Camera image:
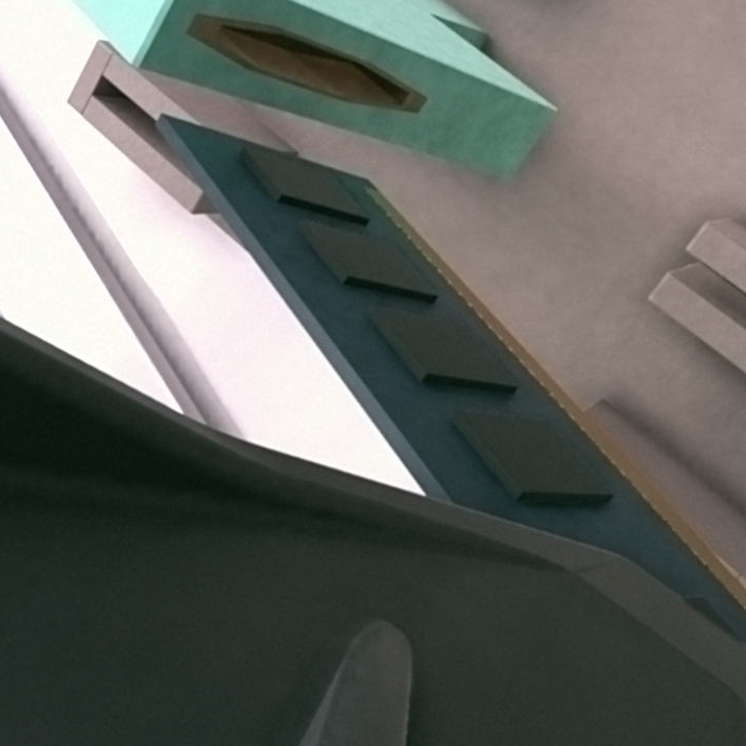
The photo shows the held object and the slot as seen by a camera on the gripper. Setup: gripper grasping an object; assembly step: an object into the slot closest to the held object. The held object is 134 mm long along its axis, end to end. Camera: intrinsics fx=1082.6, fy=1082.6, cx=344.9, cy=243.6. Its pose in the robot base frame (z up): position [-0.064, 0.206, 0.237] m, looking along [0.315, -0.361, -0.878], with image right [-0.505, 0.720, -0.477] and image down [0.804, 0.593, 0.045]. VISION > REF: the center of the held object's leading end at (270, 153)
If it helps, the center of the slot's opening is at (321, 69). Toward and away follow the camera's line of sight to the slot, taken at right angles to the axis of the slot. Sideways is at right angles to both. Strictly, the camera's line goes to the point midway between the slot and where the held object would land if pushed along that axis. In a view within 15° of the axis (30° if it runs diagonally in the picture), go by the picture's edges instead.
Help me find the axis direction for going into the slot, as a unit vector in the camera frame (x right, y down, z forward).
[-0.58, -0.59, 0.57]
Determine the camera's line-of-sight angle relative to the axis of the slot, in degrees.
48°
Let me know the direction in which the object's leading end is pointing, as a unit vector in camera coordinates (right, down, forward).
[-0.49, -0.58, 0.64]
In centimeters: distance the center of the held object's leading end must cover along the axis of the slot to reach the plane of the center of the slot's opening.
0.25 cm
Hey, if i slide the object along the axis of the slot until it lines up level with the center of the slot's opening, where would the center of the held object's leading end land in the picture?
(258, 141)
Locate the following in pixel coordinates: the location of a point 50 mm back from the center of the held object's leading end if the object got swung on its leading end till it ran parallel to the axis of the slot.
(594, 478)
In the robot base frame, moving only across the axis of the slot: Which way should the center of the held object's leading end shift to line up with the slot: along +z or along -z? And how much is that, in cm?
-z, 0.28 cm
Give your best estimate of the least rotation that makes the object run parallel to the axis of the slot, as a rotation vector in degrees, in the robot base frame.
[-6, 0, 1]
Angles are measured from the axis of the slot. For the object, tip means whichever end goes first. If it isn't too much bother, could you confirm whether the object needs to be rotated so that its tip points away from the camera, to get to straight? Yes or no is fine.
No
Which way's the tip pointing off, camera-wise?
Away from the camera.
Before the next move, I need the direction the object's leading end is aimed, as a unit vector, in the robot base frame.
[-0.02, -0.93, -0.36]
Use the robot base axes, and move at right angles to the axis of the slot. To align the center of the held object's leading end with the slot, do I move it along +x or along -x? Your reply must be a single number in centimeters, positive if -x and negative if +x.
1.01
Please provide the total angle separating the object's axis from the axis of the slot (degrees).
6°
